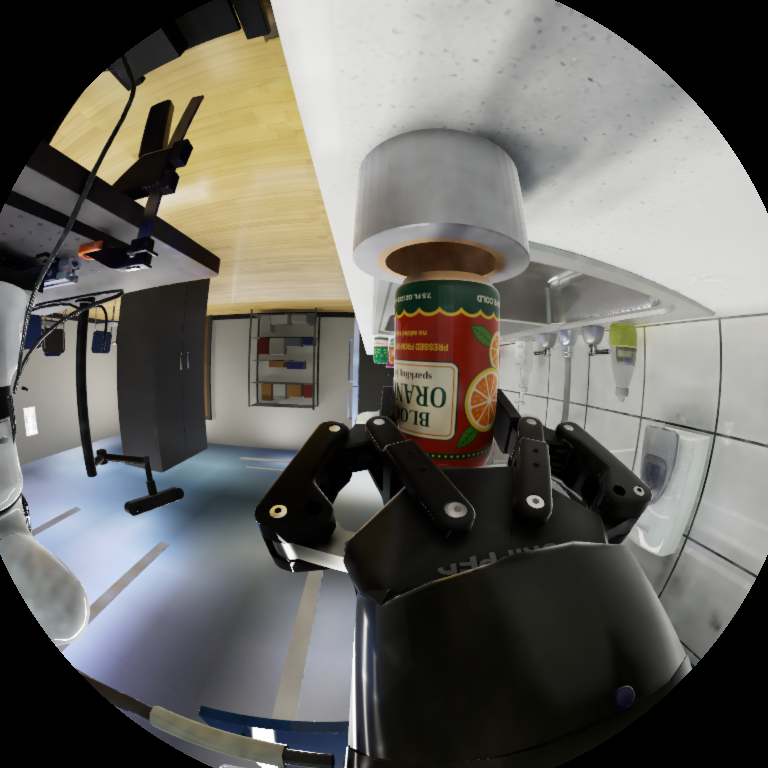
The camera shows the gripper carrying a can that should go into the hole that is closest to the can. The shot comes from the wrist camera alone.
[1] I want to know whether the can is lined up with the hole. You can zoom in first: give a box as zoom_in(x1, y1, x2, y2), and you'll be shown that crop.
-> zoom_in(320, 140, 710, 530)
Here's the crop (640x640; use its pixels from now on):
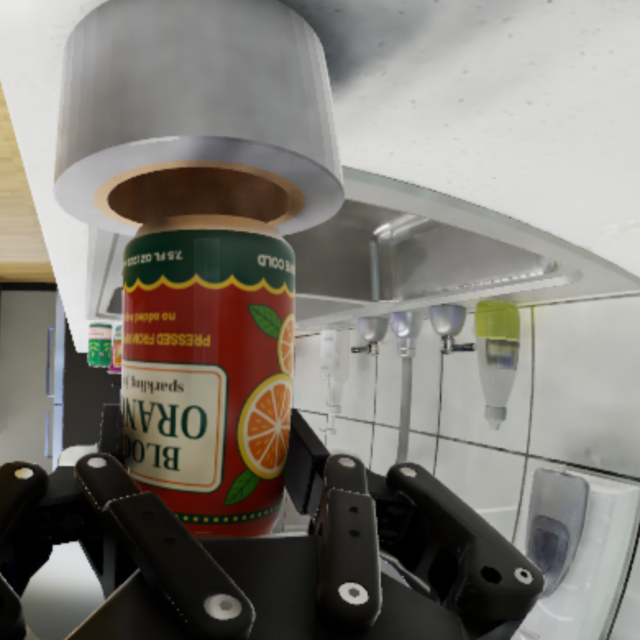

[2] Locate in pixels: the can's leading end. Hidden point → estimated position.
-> (208, 231)

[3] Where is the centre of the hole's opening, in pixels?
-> (199, 204)

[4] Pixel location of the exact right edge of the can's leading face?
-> (280, 234)

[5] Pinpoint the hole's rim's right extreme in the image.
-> (289, 207)

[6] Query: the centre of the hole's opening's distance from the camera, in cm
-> 16.8 cm

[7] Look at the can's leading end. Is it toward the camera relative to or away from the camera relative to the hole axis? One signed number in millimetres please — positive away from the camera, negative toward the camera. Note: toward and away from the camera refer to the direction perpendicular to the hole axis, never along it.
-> -0.2

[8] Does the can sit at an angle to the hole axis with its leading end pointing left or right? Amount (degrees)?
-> 0°

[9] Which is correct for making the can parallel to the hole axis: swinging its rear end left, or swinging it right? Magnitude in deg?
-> 0°

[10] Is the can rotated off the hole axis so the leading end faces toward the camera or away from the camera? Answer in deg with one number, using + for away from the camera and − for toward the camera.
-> -4

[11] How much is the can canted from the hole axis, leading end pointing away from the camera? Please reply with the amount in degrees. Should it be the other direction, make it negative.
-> -4

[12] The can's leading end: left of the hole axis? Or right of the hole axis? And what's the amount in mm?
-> right, 3.2 mm
